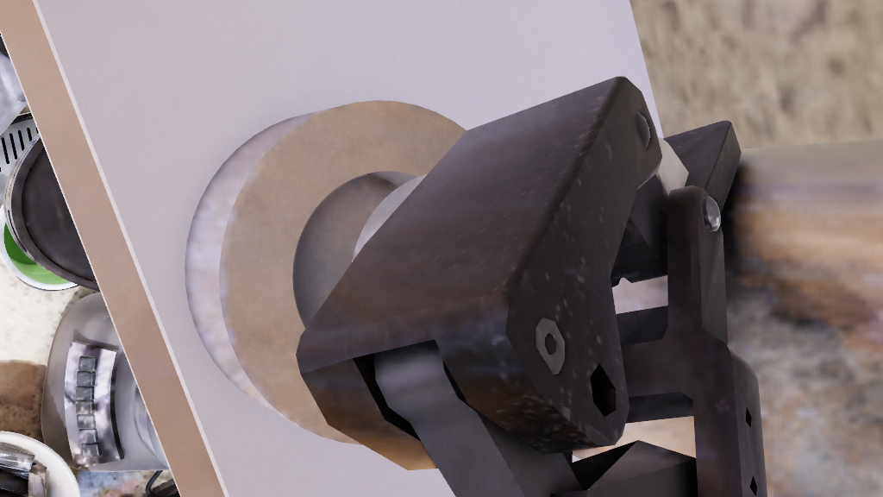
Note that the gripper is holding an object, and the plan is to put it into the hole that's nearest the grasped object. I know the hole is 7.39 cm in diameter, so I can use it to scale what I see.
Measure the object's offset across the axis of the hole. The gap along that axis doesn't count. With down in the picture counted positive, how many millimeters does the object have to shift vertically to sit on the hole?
1.2 mm
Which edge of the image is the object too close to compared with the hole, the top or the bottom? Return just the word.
top
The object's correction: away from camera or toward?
Toward the camera.
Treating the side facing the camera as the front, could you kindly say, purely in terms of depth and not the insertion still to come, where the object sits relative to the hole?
Behind it
